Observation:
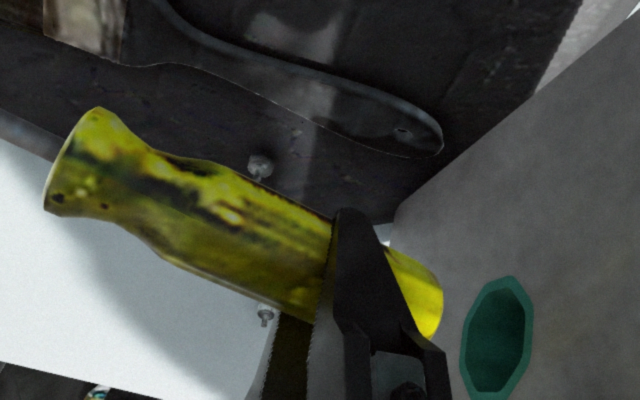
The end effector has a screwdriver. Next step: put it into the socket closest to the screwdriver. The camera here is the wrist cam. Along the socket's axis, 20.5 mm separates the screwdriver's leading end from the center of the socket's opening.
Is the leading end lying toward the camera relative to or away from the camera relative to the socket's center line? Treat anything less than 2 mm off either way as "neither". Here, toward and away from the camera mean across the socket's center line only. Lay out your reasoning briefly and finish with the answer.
Leading end at (423, 318), socket at (492, 339)
Gap along the axis ≈ 20.5 mm
Pushed straight in, it lands at (500, 341)
Its miss has a component of 7.7 px toward the camera
Scale that way ≈ 2.23 px/mm
Offset = 7.7 / 2.23 = 3.5 mm
So: toward
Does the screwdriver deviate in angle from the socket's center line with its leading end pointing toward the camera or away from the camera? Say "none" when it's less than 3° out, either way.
away
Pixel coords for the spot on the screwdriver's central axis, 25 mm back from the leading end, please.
(333, 276)
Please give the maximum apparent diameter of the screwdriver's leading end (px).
76
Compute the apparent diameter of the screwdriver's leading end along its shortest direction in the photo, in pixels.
40
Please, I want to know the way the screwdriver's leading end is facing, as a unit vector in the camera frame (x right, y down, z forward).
[0.86, 0.44, 0.26]
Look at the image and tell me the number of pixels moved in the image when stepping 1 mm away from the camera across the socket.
2.2
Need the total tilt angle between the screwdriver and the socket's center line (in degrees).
11
